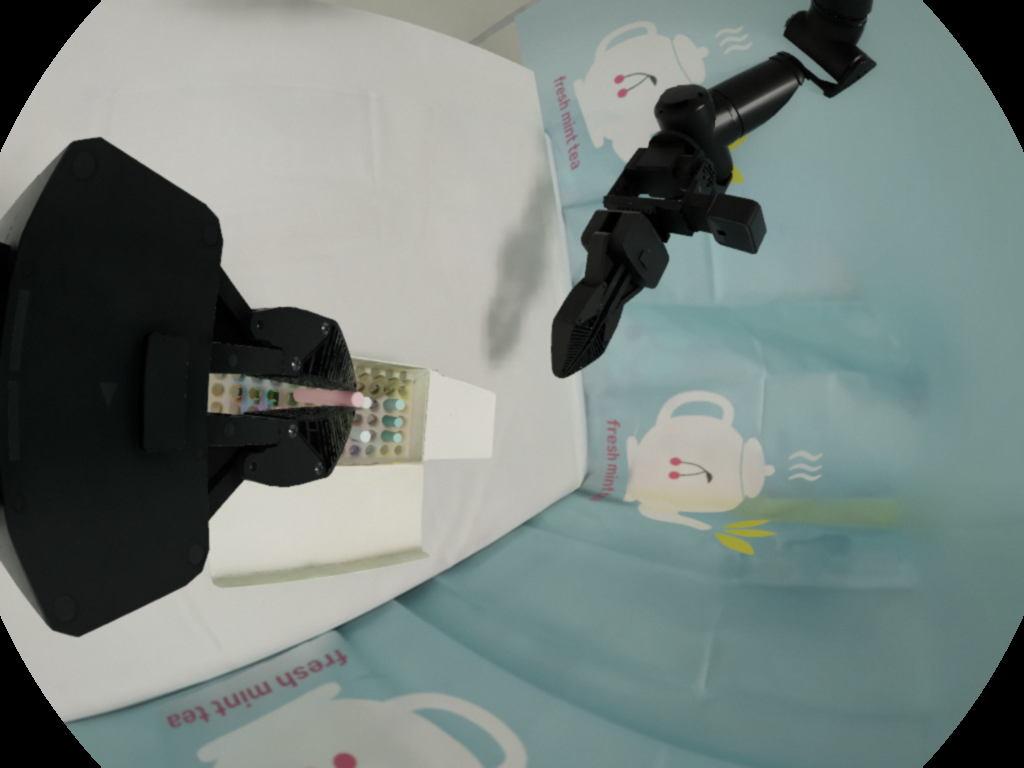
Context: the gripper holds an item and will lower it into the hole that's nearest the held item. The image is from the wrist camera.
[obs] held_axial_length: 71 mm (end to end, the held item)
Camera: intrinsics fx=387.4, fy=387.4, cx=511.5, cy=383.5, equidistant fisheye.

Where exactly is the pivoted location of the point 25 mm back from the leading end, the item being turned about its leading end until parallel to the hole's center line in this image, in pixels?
[310, 396]
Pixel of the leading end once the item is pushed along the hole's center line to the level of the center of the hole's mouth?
[288, 394]
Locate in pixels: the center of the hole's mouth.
[291, 397]
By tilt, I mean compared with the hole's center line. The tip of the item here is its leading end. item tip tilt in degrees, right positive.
-9
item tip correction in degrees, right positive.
9
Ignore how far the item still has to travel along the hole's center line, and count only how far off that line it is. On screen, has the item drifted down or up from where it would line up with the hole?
Up
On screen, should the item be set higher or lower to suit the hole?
lower
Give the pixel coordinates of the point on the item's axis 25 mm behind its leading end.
[316, 396]
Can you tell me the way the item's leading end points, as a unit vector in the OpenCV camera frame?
[-0.84, -0.01, 0.55]
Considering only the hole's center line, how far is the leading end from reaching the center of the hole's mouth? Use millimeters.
Can't tell exactly when looking along the axis: roughly 20 to 50 mm. A look from the side would settle it.
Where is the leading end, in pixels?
[299, 395]
